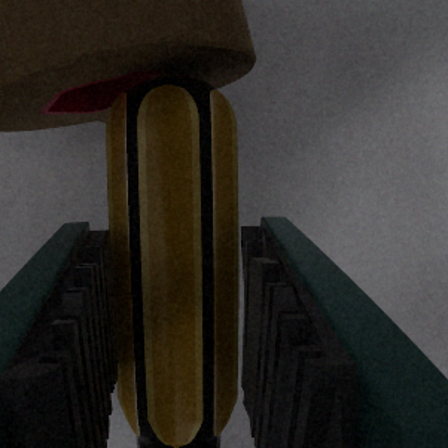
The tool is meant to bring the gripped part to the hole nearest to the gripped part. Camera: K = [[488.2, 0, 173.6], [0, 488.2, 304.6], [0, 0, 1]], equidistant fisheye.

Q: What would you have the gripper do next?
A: Swing the gripped part's back end 10° to the right, pivoting on its leading end. Shift the gripped part 9.5 mm to the left and 6.8 mm away from the viewer. Then slide it straight in.
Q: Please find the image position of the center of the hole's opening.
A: (114, 94)
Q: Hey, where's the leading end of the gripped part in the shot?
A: (170, 77)
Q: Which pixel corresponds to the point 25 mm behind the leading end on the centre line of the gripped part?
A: (173, 231)
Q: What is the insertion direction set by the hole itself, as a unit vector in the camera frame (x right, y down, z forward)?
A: [-0.20, -0.95, -0.23]
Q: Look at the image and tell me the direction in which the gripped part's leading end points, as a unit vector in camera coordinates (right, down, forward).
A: [-0.02, -0.97, -0.22]
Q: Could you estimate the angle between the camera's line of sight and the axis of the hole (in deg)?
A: 78
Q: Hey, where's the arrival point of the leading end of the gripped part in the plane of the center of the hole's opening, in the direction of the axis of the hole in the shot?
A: (169, 74)
